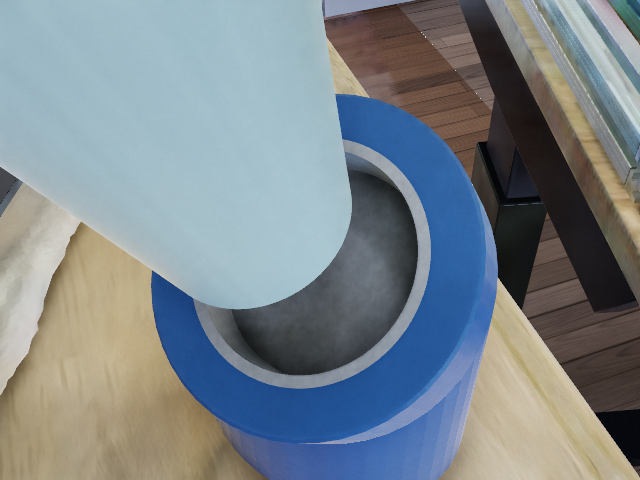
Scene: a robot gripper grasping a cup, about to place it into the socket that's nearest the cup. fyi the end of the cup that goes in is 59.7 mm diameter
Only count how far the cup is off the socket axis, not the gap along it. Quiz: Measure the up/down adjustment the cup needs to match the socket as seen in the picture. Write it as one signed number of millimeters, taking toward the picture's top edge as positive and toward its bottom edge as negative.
-10.1 mm
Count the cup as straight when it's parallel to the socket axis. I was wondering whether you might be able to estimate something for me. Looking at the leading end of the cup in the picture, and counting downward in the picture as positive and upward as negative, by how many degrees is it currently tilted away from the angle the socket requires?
+14°
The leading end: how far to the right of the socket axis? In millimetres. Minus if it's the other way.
-11.7
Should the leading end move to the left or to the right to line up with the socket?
right
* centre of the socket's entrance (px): [303, 257]
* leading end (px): [255, 220]
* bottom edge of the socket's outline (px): [302, 375]
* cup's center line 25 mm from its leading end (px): [222, 168]
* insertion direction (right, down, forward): [0.35, 0.26, 0.90]
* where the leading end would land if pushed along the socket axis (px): [266, 227]
